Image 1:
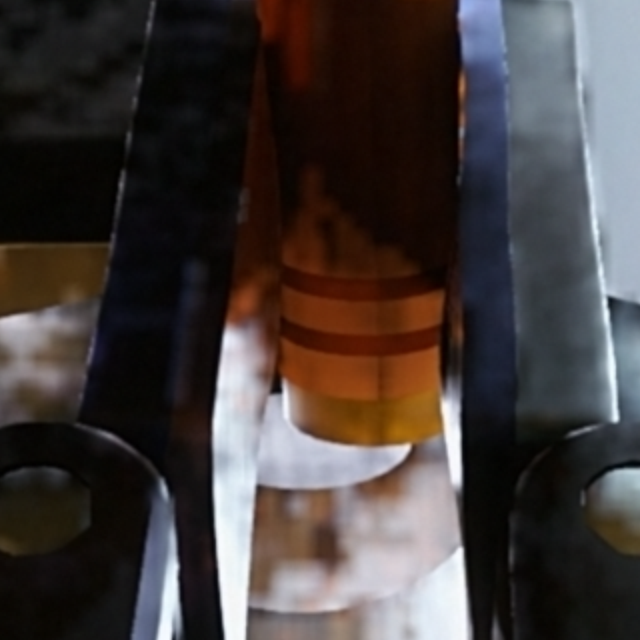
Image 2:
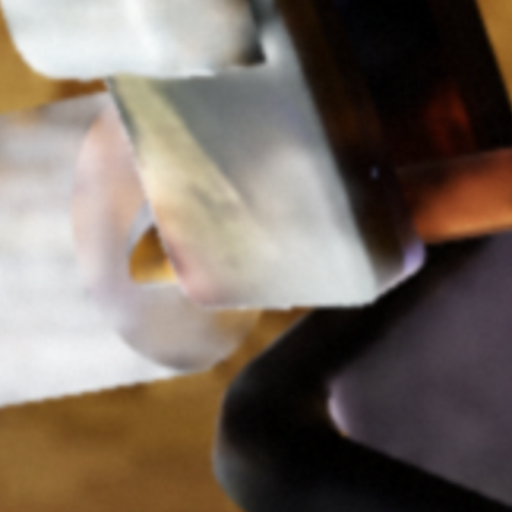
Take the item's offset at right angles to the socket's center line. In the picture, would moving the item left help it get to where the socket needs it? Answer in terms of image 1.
Yes
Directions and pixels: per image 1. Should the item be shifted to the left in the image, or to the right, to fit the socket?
It should be shifted to the left.
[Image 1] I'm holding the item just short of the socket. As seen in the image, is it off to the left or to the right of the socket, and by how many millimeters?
To the right, 4.3 mm
